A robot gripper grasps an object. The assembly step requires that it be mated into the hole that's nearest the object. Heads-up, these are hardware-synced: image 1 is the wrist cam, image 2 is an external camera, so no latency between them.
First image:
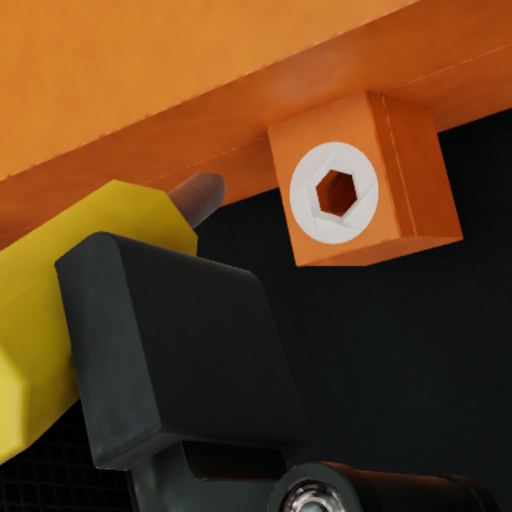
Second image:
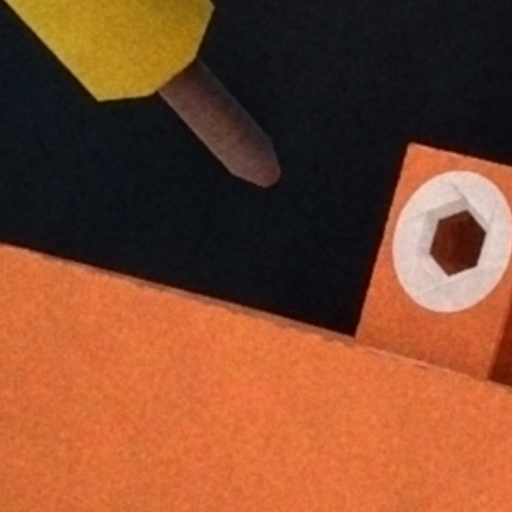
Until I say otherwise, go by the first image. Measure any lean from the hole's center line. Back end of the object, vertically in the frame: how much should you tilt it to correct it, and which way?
19°, up
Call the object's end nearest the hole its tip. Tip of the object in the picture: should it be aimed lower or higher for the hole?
lower
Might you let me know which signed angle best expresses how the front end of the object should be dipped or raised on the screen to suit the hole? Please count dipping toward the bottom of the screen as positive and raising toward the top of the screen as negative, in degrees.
+19°
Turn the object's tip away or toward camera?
toward
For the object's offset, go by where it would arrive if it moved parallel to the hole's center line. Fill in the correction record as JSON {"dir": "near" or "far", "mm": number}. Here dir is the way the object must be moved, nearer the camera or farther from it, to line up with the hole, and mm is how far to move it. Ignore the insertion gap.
{"dir": "far", "mm": 1.9}
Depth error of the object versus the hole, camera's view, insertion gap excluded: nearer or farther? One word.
nearer
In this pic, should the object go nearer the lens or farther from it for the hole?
Farther
